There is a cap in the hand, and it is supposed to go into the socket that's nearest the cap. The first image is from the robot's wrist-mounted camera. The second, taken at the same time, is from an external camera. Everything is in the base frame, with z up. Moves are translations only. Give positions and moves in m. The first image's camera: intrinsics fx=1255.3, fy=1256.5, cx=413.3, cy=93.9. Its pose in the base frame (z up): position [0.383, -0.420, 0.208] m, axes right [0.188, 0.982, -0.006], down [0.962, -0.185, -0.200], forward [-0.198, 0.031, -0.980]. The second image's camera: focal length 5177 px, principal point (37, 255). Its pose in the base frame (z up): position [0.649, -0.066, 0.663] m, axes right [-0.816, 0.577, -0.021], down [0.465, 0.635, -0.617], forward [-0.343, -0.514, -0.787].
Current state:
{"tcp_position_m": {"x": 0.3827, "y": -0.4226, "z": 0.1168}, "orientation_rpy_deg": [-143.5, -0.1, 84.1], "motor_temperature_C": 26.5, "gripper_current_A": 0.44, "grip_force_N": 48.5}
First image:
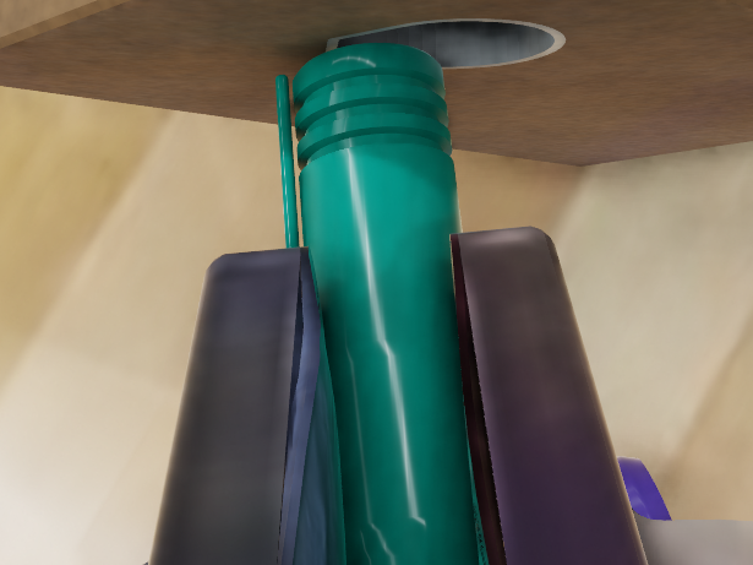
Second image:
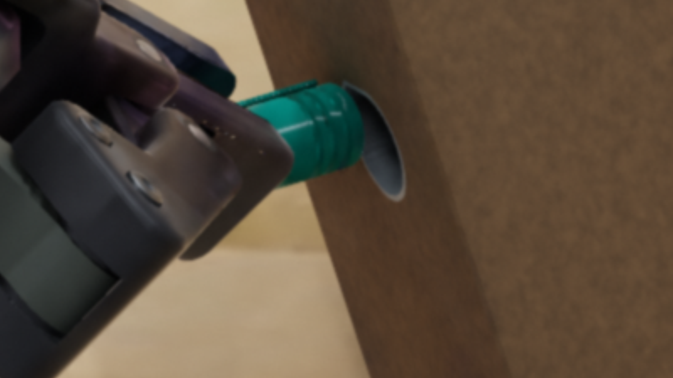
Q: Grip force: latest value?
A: 48.5 N
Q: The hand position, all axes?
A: {"x": 0.3827, "y": -0.4226, "z": 0.1168}
